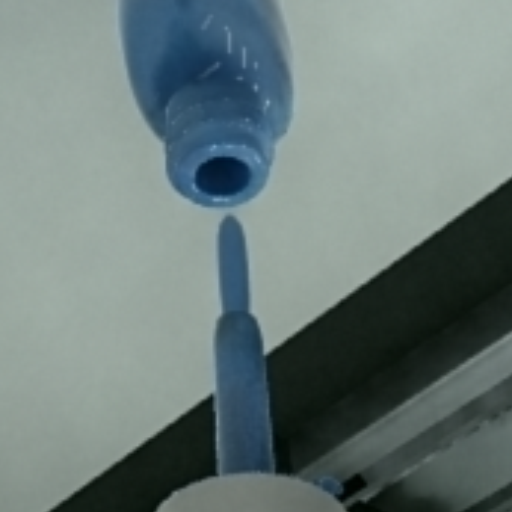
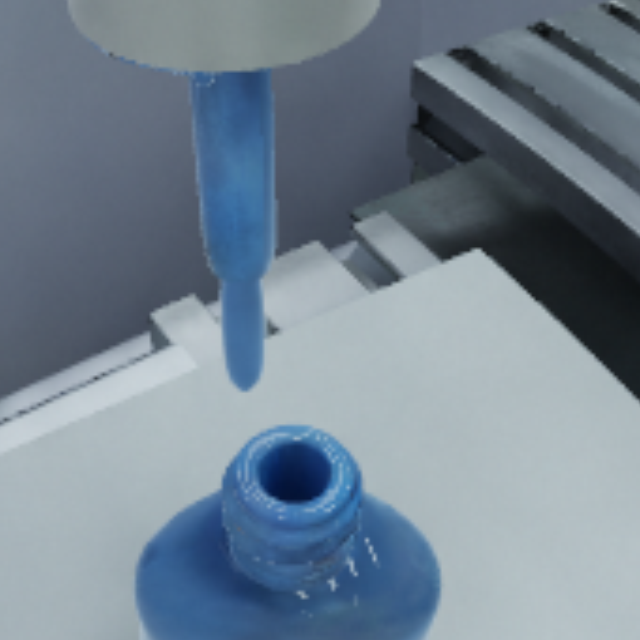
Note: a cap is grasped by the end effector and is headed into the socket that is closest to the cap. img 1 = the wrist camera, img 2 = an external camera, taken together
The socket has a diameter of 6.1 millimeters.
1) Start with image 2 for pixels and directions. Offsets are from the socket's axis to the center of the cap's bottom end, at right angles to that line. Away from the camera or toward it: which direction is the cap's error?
Away from the camera.

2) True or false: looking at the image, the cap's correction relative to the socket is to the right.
True

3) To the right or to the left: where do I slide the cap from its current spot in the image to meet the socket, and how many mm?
To the right, 4.1 mm

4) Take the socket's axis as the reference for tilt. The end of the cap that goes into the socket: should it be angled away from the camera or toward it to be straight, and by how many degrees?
Toward the camera, 2°

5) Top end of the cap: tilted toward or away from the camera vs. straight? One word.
toward

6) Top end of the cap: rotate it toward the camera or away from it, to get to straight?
Away
